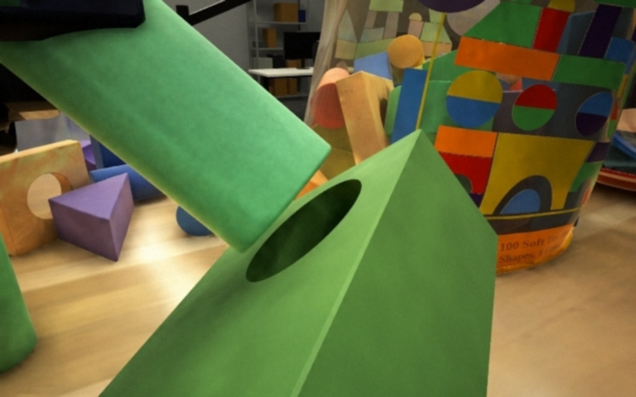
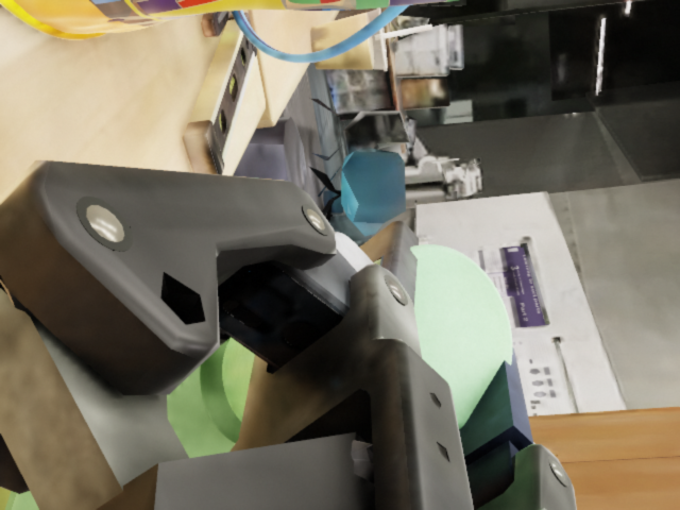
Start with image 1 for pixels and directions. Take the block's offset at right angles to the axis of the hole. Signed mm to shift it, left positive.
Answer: 2 mm

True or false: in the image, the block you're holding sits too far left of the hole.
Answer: False

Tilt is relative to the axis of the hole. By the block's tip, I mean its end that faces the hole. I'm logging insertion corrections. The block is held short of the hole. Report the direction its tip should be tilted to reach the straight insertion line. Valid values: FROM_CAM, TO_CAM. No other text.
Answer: FROM_CAM

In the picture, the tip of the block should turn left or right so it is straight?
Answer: left

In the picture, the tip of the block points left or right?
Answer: right

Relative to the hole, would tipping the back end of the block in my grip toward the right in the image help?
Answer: Yes
